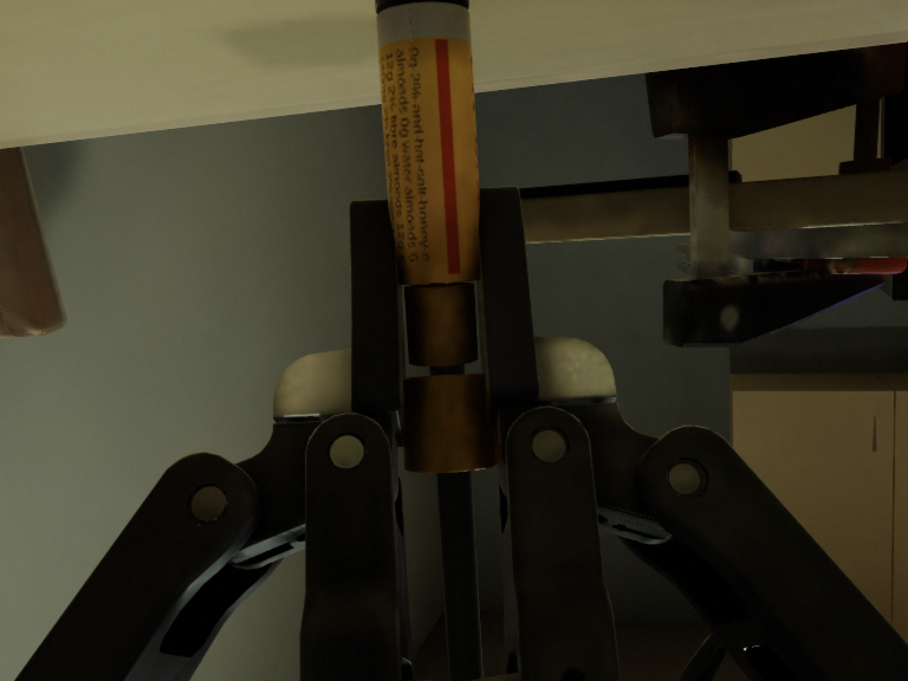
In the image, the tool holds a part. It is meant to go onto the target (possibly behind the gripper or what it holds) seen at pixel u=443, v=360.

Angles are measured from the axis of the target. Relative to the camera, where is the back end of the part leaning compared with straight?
Toward the camera
